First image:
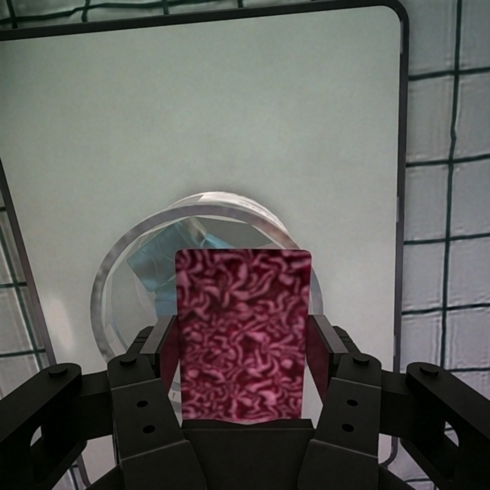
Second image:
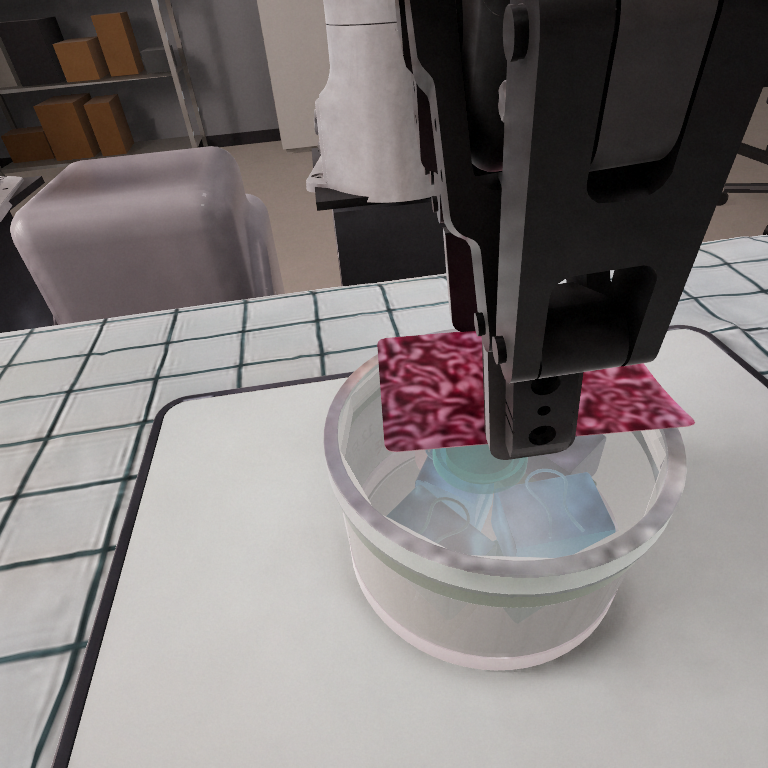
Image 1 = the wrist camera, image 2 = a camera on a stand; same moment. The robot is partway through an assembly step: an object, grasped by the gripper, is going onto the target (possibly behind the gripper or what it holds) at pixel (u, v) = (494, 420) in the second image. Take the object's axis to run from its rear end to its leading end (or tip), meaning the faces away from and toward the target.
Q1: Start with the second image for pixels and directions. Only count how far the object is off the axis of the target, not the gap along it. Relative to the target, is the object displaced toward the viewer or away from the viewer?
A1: Away from the viewer
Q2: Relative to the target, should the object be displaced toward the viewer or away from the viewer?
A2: Toward the viewer
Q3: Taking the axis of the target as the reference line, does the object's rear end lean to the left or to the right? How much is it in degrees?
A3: 0.5° right
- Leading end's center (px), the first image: (241, 341)
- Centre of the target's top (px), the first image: (207, 319)
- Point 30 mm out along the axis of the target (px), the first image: (201, 358)
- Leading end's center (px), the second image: (516, 384)
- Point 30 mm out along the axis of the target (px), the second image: (502, 335)
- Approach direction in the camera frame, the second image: [0.06, 0.78, 0.62]
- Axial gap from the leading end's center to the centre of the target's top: 0.9 mm
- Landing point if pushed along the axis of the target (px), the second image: (515, 386)
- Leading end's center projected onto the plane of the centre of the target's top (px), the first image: (241, 340)
